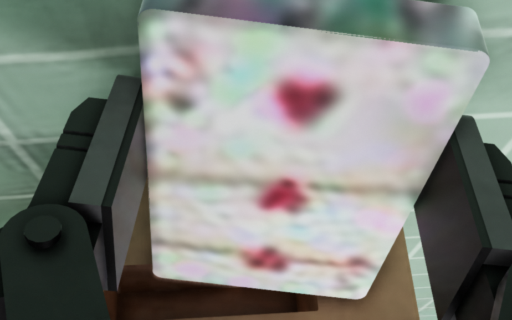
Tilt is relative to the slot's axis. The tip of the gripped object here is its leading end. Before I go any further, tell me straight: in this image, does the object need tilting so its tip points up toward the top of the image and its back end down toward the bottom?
Yes

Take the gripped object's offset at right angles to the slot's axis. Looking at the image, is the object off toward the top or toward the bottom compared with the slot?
It's off toward the top of the image.

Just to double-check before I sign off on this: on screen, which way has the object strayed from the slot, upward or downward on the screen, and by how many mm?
Upward, 3.6 mm

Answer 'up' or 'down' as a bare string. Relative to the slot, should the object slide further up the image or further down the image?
down

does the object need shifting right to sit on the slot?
no

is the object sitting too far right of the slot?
yes

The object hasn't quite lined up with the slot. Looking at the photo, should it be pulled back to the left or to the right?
It should be pulled back to the left.

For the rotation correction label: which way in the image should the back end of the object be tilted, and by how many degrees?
Left, 2°

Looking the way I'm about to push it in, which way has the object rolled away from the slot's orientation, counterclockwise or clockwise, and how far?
Clockwise, 9°.
